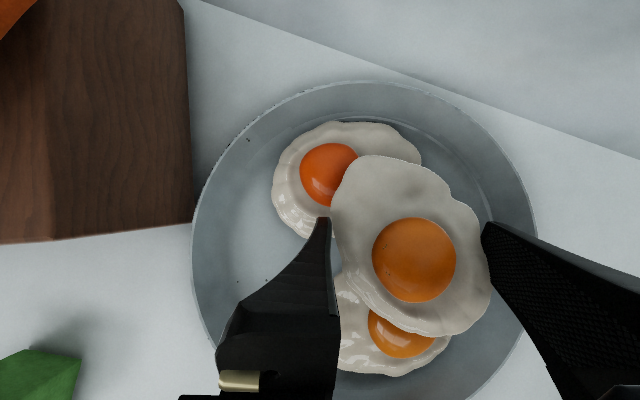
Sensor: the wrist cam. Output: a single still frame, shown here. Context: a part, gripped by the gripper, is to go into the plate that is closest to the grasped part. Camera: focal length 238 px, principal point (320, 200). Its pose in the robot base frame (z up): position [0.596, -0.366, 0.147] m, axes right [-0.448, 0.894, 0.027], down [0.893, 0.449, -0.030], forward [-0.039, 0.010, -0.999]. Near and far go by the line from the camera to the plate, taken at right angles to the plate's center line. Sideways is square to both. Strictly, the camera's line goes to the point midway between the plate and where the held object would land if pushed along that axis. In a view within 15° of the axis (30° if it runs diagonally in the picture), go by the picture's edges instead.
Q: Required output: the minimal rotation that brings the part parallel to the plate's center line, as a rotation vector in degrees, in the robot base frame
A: [-1, 6, 0]
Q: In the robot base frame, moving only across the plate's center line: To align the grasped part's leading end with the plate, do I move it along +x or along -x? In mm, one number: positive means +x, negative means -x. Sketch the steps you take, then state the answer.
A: Move toward the bottom of the picture ≈ 14.9 mm, along [1.00, -0.04, 0.00]
Move to the far side ≈ -13.7 mm, along [0.04, 1.00, 0.00]
x: 14.9 × 1.0 + -13.7 × 0.04 = 14.4 mm
Final answer: +14.4
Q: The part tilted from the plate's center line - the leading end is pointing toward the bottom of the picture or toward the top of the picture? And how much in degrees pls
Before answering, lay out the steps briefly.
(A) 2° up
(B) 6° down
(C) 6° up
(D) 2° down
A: Leading end at (408, 242)
10 mm back along its center line: (417, 243)
If it were straight, that would be at (417, 246)
The difference has a component of 2.1 px toward the top of the picture
At about 2.21 px/mm, that's 2.1 / 2.21 = 1.0 mm
Its tail end leans asin(1.0 / 10) = 6° that way, so its leading end points toward the bottom of the picture
Final answer: B
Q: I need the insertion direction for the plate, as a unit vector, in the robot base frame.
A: [0.00, 0.00, -1.00]
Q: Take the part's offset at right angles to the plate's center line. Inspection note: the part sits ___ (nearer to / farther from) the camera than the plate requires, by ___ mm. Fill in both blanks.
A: Farther from, 13.7 mm
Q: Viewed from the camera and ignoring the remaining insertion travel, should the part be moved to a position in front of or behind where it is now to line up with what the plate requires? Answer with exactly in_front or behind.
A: in_front
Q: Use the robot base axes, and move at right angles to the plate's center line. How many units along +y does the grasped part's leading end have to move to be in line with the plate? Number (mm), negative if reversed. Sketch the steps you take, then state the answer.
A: Move toward the bottom of the picture ≈ 14.9 mm, along [1.00, -0.04, 0.00]
Move to the far side ≈ -13.7 mm, along [0.04, 1.00, 0.00]
y: 14.9 × -0.04 + -13.7 × 1.0 = -14.3 mm
Final answer: -14.3
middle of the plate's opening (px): (367, 253)
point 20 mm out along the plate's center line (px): (378, 263)
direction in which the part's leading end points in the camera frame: [-0.05, 0.13, 0.99]
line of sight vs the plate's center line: 17°
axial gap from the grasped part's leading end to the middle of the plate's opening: 5.0 mm
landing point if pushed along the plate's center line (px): (404, 241)
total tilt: 6°
